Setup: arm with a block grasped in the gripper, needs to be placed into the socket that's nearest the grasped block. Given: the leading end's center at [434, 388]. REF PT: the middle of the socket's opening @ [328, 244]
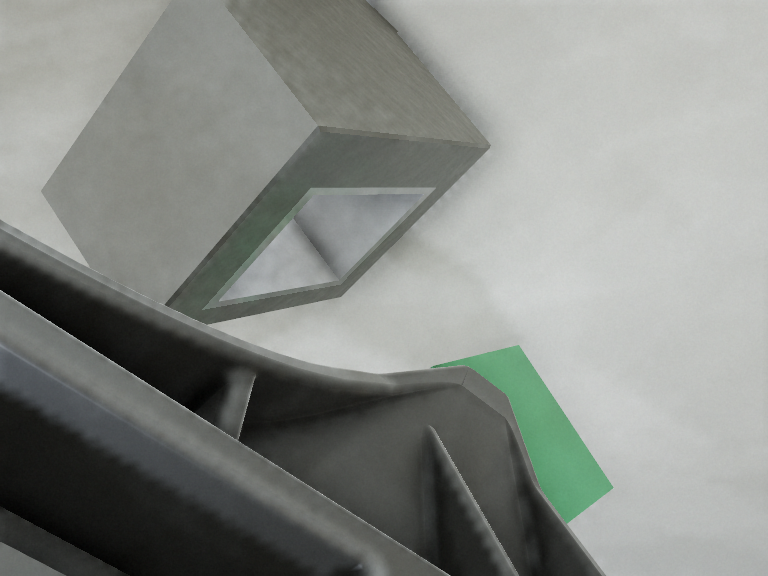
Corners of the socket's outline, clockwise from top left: [313, 195], [424, 193], [339, 280], [217, 301]
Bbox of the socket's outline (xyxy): [217, 193, 424, 301]
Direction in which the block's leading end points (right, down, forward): [-0.51, -0.81, 0.29]
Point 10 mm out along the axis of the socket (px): [356, 282]
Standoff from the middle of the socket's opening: 34.2 mm
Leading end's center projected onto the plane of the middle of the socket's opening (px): [341, 262]
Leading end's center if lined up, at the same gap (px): [429, 380]
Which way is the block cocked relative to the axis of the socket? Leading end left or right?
Right
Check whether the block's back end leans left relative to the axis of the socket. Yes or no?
Yes
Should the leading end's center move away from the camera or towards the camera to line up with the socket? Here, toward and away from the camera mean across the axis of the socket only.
Towards
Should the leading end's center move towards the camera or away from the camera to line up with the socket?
Towards
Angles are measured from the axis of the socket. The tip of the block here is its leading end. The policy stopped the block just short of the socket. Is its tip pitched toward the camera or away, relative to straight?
Its tip is pitched away from the camera.
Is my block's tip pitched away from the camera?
Yes.
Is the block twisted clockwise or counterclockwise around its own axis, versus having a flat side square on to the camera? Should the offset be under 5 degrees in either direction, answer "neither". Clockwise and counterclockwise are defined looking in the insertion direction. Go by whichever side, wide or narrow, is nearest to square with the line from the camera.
Counterclockwise
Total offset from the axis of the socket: 15.4 mm
